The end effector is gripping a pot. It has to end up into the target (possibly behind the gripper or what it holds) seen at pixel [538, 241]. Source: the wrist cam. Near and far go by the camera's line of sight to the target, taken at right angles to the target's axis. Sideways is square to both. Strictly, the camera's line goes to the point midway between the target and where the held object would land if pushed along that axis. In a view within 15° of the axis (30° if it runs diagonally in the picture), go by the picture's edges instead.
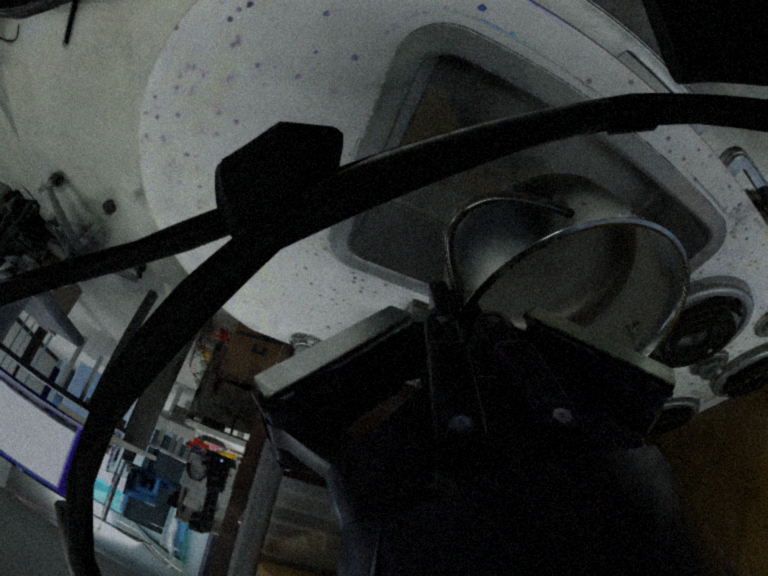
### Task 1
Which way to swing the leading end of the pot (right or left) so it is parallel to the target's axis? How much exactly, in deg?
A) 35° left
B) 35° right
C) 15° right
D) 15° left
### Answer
C
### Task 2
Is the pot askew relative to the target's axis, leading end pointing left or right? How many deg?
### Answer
left, 15°
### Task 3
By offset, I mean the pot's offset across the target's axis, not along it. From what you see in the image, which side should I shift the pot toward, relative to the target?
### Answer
The right
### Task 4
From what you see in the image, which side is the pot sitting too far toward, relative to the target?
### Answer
The left
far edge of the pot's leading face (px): [548, 316]
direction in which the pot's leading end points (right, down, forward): [-0.01, -0.65, 0.76]
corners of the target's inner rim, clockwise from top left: [429, 43], [715, 238], [578, 344], [342, 252]
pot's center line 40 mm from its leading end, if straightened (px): [546, 316]
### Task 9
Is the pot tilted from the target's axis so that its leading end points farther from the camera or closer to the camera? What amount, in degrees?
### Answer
farther, 5°
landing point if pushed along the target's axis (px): [534, 232]
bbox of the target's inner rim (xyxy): [342, 43, 715, 344]
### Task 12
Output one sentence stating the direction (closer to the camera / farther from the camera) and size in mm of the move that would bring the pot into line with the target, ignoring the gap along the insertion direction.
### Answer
Move it 8.0 mm farther from the camera.
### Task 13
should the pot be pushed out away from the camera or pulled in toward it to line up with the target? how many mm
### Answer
pushed out away from the camera, 8.0 mm
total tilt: 15°
